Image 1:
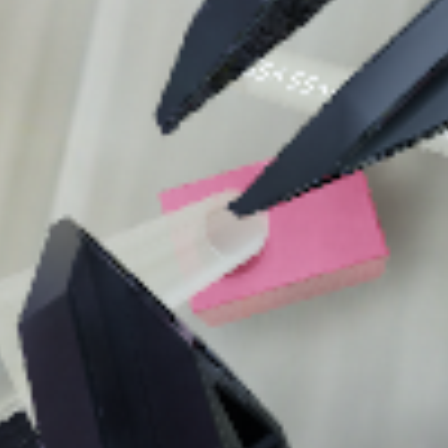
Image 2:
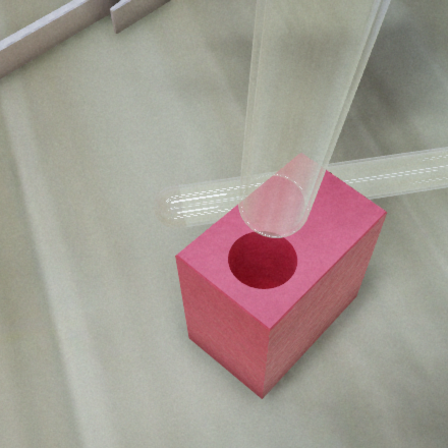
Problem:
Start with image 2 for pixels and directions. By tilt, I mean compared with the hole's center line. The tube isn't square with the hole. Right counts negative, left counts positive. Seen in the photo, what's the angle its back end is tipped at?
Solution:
-3°

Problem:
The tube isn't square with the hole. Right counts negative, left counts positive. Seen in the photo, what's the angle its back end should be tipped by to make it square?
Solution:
3°

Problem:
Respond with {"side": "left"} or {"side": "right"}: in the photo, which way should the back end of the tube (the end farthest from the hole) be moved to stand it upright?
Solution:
{"side": "left"}

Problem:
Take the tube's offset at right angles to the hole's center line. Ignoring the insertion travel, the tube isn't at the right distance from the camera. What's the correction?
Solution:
Bring it closer to the camera.

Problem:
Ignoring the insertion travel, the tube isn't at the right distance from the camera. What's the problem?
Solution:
It's too far from the camera.

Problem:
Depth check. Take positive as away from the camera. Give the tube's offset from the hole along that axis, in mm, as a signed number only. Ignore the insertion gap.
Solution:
+2

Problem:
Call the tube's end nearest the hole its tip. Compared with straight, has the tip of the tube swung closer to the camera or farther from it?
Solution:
farther

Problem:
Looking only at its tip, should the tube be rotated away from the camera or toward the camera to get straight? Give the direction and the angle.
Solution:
Toward the camera, 16°

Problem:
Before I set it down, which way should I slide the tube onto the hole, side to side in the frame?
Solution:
Left
